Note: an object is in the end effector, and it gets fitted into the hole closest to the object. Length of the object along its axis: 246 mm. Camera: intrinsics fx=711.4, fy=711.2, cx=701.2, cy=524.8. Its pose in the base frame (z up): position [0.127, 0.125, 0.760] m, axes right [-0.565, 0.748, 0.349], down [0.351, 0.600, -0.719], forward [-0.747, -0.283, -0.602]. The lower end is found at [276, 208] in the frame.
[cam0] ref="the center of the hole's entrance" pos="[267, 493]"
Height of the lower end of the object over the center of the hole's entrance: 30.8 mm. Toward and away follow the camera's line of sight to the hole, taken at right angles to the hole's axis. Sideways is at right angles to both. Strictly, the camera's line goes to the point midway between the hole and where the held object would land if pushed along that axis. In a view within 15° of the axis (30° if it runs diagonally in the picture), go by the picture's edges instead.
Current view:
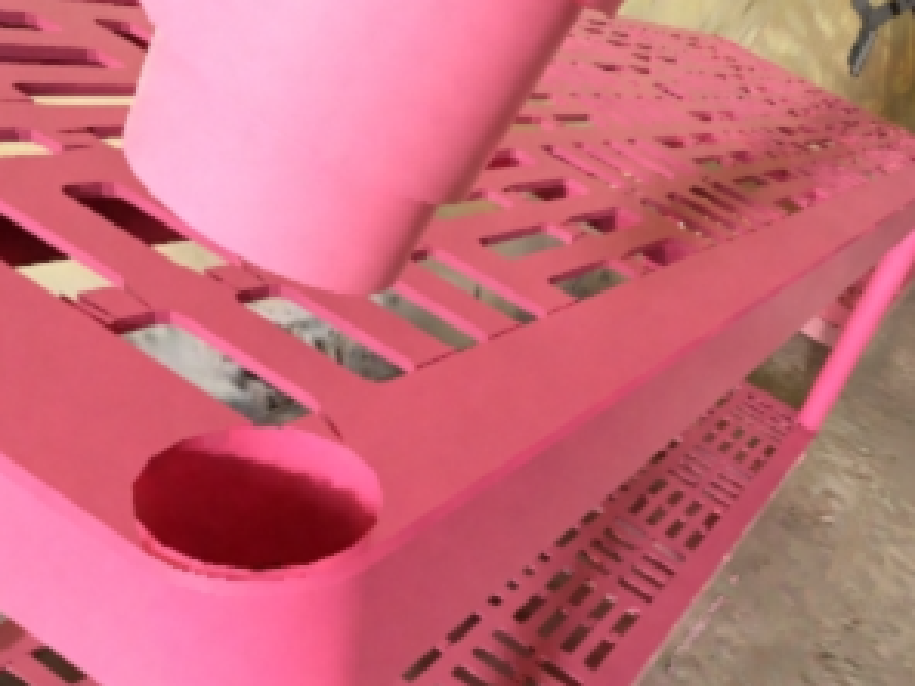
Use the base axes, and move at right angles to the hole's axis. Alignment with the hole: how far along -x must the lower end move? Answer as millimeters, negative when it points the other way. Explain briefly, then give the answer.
Move right ≈ -1.1 mm, along [-0.87, 0.49, 0.00]
Move farther from the camera ≈ 3.4 mm, along [-0.49, -0.87, 0.00]
x: -1.1 × -0.87 + 3.4 × -0.49 = -0.7 mm
Answer: 0.7

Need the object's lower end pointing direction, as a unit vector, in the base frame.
[0.26, -0.21, -0.94]

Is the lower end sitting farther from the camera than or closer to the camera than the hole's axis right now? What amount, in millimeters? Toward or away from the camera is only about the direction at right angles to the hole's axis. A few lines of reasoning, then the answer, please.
Lower end at [276, 208], hole at [267, 493]
Gap along the axis ≈ 30.8 mm
Pushed straight in, it lands at [280, 516]
Its miss has a component of 23.2 px closer to the camera
Scale that way ≈ 6.79 px/mm
Offset = 23.2 / 6.79 = 3.4 mm
Answer: 3.4 mm closer

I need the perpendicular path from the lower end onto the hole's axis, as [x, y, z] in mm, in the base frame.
[-0.7, -3.5, 0.0]
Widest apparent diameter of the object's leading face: 313 px
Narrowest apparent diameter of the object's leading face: 108 px
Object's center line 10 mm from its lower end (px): [332, 83]
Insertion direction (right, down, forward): [-0.35, 0.72, 0.60]
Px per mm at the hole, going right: 11.6
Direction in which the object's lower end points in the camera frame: [-0.63, 0.64, 0.44]
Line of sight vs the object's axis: 65°
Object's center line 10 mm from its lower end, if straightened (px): [275, 54]
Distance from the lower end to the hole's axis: 3.6 mm
